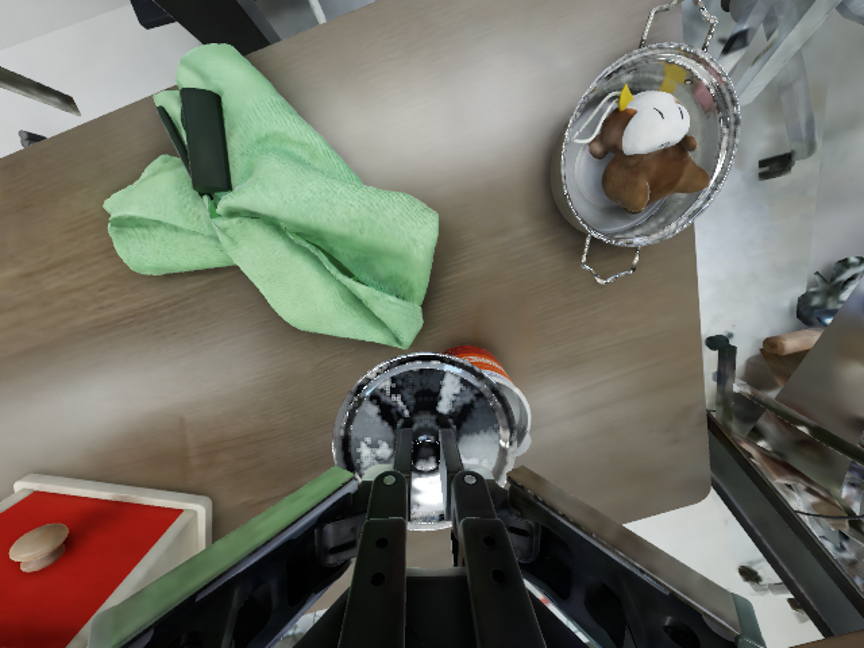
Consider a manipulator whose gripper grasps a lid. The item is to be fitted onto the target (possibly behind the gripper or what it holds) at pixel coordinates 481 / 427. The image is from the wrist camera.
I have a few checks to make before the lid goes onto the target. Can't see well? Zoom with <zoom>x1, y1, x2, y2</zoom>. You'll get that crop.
<zoom>260, 308, 600, 648</zoom>
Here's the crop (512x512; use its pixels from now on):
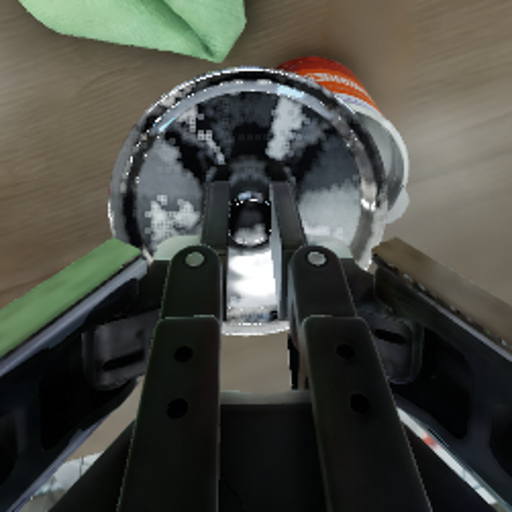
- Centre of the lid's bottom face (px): [249, 201]
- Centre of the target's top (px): [333, 180]
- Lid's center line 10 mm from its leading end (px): [250, 216]
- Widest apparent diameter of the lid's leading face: 277 px
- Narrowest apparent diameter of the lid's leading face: 263 px
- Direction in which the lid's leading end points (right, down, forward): [-0.04, -0.08, 1.00]
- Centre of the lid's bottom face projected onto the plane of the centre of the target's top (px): [249, 168]
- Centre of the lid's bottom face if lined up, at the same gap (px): [344, 214]

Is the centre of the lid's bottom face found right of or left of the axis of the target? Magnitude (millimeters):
Left, 33 mm

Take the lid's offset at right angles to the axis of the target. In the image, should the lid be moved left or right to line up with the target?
Right

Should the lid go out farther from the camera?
Yes

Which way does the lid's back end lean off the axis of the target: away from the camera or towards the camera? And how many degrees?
Towards, 12°

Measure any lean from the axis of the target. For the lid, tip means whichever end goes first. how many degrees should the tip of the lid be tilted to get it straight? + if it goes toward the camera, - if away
+12°
